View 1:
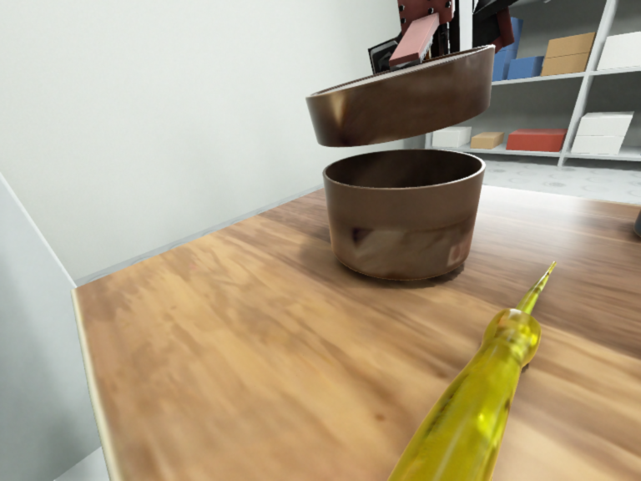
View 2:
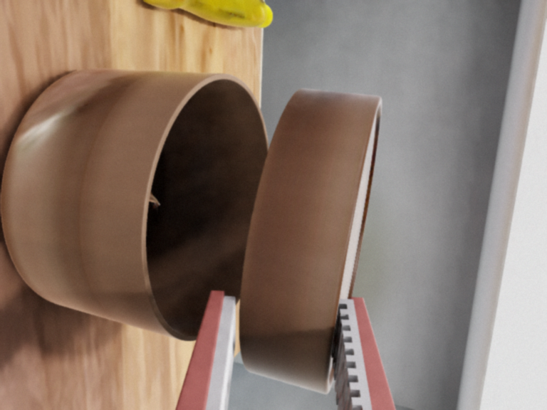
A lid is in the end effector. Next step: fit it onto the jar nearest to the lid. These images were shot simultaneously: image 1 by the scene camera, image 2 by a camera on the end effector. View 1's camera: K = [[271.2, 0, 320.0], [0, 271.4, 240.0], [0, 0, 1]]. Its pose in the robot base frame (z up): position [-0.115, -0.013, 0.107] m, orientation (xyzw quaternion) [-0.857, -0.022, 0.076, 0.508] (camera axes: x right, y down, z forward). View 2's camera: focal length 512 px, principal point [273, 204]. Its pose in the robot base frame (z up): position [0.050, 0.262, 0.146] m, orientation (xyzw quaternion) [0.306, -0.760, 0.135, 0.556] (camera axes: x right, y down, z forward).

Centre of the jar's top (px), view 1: [397, 164]
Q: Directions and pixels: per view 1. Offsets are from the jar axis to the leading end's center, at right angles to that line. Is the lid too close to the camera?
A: No.
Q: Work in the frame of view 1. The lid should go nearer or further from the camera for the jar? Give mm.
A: Nearer, 3.3 mm.
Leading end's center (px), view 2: [283, 229]
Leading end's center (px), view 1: [395, 120]
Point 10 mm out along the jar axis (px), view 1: [398, 148]
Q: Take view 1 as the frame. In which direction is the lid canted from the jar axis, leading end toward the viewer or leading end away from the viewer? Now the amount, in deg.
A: Away, 4°
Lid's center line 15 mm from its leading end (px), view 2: [326, 237]
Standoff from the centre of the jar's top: 25.4 mm
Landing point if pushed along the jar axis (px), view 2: [219, 219]
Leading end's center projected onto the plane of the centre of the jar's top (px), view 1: [394, 163]
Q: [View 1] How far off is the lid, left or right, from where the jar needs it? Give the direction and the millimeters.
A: 2.1 mm left
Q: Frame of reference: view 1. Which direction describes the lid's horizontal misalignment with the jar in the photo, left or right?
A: Left
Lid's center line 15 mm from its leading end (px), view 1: [392, 93]
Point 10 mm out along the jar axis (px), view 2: [246, 212]
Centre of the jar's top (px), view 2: [221, 209]
